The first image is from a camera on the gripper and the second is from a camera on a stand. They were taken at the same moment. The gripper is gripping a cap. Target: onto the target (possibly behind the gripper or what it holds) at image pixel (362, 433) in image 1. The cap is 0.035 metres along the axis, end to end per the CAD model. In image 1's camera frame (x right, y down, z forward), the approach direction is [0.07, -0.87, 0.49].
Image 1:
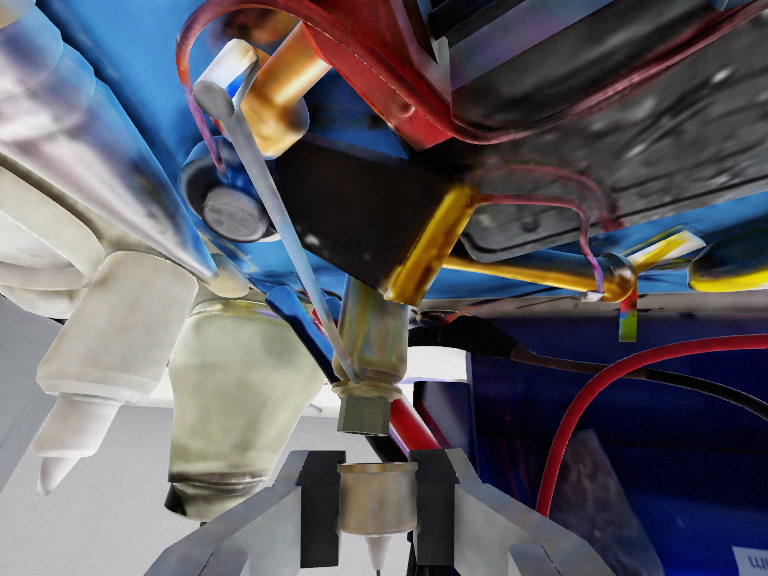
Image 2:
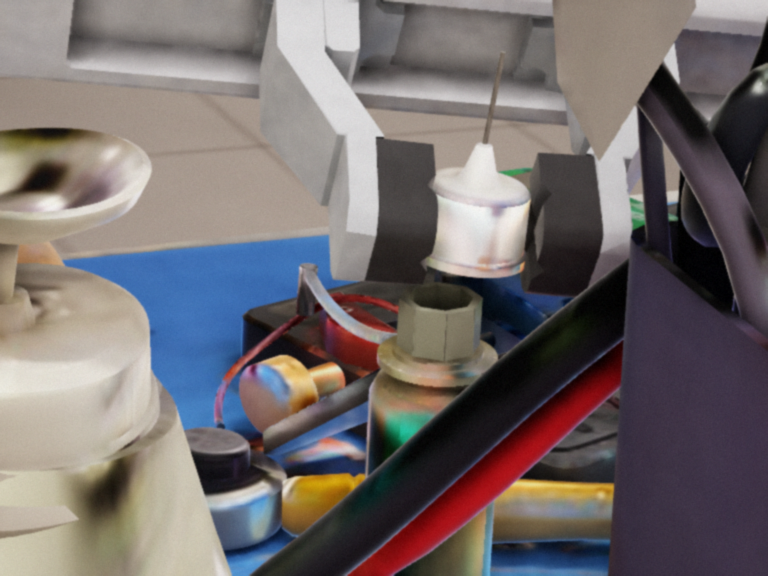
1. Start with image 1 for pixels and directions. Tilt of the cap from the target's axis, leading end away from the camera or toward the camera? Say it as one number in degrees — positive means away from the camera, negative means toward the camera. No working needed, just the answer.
0.6
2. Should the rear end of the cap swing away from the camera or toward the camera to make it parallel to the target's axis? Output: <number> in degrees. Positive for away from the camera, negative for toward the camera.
0.6
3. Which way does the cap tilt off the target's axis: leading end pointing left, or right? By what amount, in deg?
left, 5.3°
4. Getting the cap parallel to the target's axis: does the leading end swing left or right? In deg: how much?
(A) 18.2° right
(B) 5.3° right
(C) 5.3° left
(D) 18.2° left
B
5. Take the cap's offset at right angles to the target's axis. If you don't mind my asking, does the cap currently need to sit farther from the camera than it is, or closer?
farther
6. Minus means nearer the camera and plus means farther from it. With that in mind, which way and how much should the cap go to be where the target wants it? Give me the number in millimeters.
+2.8 mm
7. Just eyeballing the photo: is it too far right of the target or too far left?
It's too far right.
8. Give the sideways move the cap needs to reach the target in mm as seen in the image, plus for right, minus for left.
-4.4 mm
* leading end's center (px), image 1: (377, 463)
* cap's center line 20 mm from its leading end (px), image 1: (378, 573)
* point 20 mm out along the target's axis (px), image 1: (353, 529)
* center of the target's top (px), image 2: (440, 297)
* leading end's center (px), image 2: (467, 255)
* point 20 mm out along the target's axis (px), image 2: (447, 183)
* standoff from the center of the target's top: 6.4 mm
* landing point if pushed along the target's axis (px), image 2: (464, 291)
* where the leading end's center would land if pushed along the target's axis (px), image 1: (379, 434)
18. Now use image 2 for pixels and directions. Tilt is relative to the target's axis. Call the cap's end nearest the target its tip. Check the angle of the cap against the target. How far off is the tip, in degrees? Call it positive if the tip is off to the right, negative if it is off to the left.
-5.1°
